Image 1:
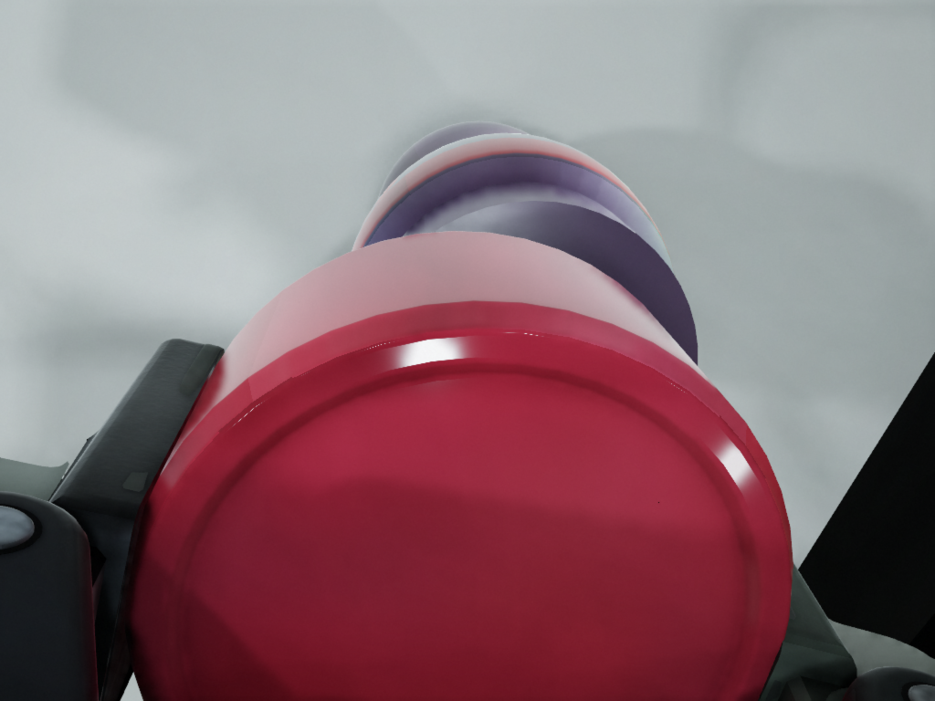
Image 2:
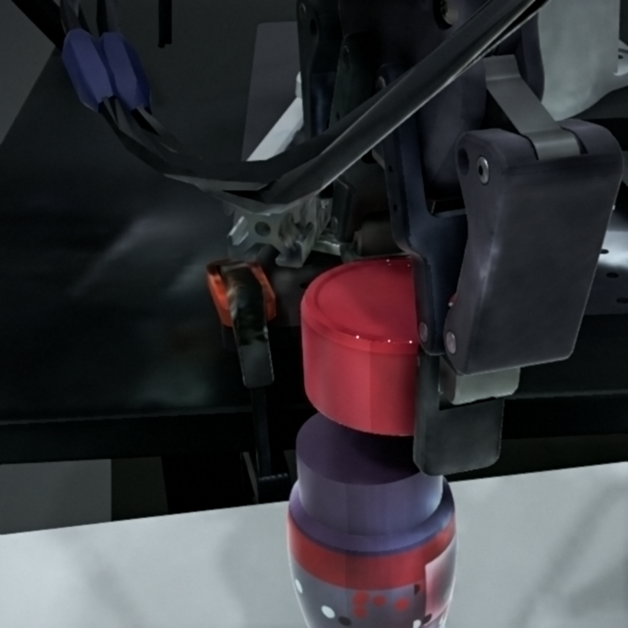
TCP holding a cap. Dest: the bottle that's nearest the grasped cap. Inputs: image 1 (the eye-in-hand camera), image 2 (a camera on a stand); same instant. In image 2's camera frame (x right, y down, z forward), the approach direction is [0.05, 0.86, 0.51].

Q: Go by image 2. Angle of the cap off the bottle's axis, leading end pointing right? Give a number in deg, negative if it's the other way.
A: -1.0
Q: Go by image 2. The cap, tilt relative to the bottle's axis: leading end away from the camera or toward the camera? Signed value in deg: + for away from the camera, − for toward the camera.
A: -3.0
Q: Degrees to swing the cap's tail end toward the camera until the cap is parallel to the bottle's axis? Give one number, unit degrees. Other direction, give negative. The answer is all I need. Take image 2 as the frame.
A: 3.0
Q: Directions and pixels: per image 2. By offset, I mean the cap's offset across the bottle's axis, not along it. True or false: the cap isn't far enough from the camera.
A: True
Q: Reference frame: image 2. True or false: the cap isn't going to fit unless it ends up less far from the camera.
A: False
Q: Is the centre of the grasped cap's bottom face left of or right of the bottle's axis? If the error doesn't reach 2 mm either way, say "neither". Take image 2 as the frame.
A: Right
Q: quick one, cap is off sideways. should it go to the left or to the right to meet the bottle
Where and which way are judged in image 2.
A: to the left
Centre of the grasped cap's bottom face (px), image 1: (448, 476)
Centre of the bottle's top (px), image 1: (528, 370)
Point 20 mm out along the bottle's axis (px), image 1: (547, 429)
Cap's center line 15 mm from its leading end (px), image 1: (457, 553)
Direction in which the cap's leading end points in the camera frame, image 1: [-0.07, -0.33, 0.94]
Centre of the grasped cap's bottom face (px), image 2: (399, 384)
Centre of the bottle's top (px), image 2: (368, 439)
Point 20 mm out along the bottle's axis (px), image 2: (366, 382)
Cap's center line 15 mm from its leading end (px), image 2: (399, 336)
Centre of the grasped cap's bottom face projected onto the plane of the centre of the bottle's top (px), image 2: (400, 452)
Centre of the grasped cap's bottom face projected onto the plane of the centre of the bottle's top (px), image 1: (444, 400)
